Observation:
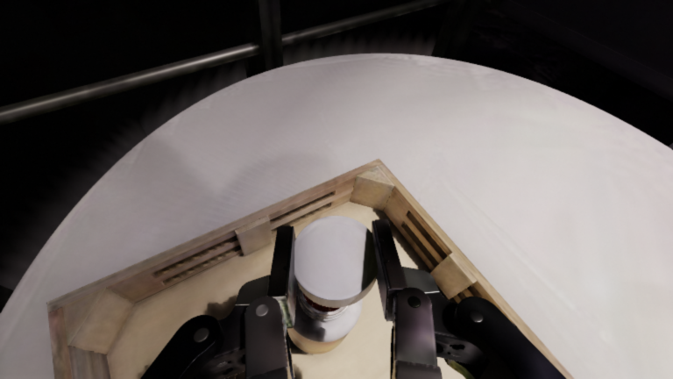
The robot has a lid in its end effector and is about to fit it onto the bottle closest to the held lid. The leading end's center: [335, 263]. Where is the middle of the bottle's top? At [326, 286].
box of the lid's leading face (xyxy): [294, 226, 378, 307]
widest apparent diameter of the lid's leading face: 84 px
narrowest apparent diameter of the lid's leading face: 81 px
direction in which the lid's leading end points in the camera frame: [0.03, 0.58, 0.81]
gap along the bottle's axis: 55 mm
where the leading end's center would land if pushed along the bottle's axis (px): [326, 296]
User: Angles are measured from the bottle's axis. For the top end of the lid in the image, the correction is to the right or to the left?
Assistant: right
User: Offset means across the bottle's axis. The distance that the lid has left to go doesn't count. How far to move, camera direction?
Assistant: 6 mm away from the camera.
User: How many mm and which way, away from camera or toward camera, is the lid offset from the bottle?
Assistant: 6 mm toward the camera.
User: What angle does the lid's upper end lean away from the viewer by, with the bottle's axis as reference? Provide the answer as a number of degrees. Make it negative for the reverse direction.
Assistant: -2
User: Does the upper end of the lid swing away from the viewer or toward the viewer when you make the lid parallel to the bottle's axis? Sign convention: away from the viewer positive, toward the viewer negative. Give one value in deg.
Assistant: +2
